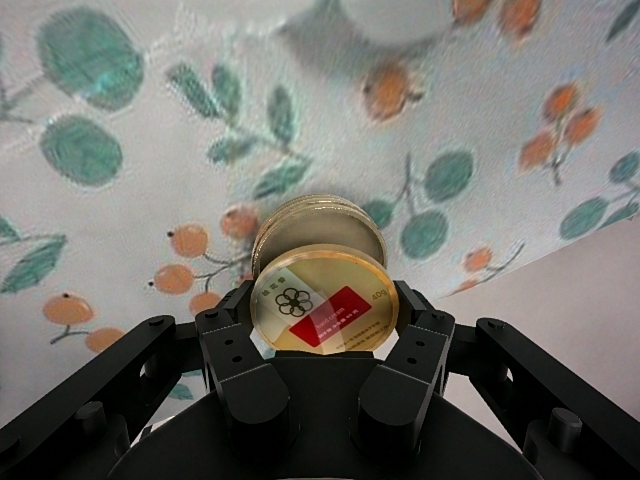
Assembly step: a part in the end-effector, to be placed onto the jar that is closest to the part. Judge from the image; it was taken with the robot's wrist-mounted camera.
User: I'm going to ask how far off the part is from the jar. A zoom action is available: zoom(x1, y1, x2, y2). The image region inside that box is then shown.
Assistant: zoom(180, 160, 440, 420)
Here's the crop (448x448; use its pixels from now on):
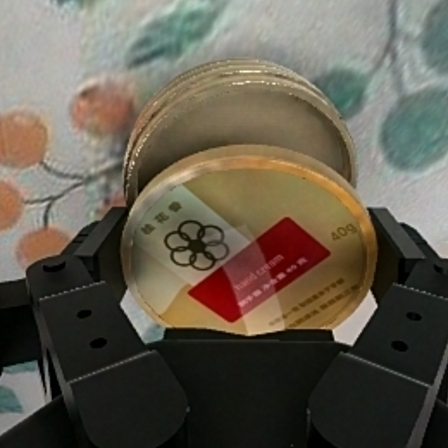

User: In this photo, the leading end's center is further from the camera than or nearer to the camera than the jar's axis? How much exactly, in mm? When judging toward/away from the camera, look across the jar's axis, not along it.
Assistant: Further, 14.6 mm

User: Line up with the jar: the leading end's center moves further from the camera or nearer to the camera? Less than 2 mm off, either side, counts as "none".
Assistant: Nearer

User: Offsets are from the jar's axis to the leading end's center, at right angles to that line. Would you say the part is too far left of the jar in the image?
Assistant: Yes

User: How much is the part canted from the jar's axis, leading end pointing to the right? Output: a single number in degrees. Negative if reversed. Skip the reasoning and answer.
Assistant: +11
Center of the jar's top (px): x=247, y=193
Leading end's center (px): x=248, y=251
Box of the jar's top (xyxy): [126, 80, 357, 282]
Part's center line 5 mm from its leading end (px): x=248, y=263
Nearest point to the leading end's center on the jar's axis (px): x=252, y=208
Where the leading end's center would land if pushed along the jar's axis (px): x=243, y=234
